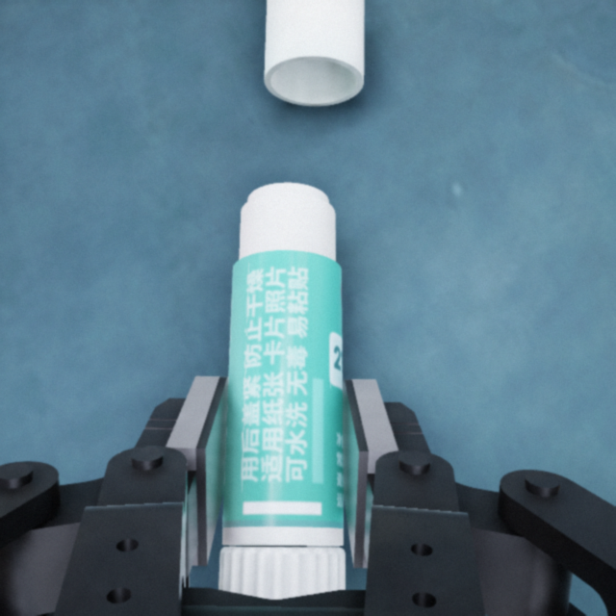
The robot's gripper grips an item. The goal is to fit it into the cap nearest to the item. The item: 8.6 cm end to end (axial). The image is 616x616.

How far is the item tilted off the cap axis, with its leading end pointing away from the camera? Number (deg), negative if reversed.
+6
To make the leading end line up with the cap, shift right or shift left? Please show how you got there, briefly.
Leading end at [288, 201], cap at [314, 83]
Gap along the axis ≈ 35.3 mm
Pushed straight in, it lands at [292, 60]
Its miss has a component of 22.4 px left
Scale that way ≈ 4.08 px/mm
Offset = 22.4 / 4.08 = 5.5 mm
Final answer: Right
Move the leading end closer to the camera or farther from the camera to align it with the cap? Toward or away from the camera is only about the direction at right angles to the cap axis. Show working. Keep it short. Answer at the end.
Leading end at [288, 201], cap at [314, 83]
Gap along the axis ≈ 35.3 mm
Pushed straight in, it lands at [292, 60]
Its miss has a component of 21.5 px closer to the camera
Scale that way ≈ 2.12 px/mm
Offset = 21.5 / 2.12 = 10.1 mm
Final answer: Farther
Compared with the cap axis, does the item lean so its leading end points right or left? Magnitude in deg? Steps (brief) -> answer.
Leading end at [288, 201]
50 mm back along its center line: [284, 419]
If it were straight, that would be at [282, 422]
The difference has a component of 2.6 px right
At about 4.74 px/mm, that's 2.6 / 4.74 = 0.5 mm
Its back end leans asin(0.5 / 50) = 1° that way, so its leading end points left
Final answer: Left, 1 degree
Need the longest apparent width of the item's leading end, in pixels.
81 px
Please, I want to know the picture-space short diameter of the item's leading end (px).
36 px
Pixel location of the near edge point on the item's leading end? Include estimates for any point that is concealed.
[288, 182]
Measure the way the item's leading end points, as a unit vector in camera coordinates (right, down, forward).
[0.01, -0.95, 0.31]
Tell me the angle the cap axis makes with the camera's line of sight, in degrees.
61 degrees
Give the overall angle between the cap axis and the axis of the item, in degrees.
6 degrees
